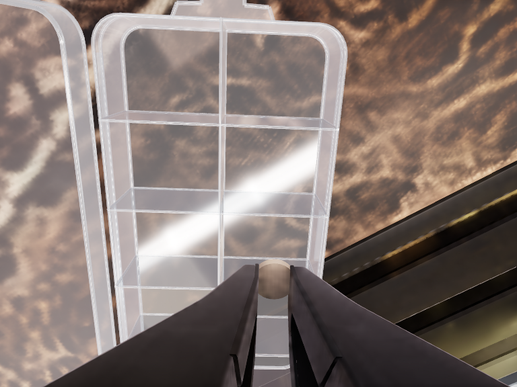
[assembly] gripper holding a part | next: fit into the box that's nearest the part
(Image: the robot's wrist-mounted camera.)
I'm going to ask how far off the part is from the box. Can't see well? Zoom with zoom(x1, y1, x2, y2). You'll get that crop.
zoom(170, 140, 390, 360)
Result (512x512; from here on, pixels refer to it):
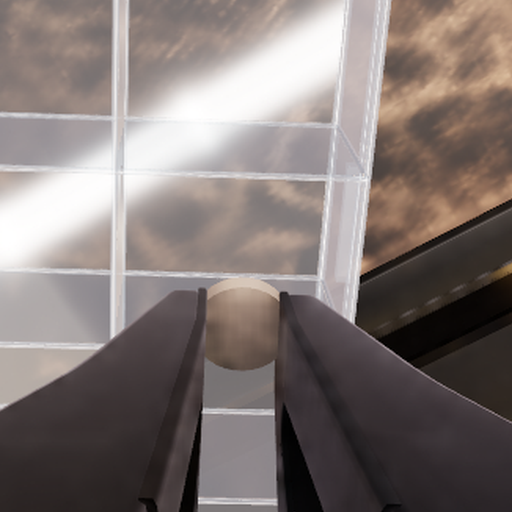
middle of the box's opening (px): (235, 265)
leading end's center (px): (241, 313)
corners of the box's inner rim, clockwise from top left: (117, 174), (363, 181), (345, 349), (115, 343)
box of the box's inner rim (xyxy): [115, 174, 363, 349]
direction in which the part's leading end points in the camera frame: [0.00, -0.35, 0.94]
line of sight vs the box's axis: 28.9°
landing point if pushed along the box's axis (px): (240, 305)
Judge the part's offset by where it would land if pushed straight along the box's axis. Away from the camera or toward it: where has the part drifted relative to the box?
Away from it
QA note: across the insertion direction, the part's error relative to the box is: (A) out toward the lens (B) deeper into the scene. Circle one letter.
B
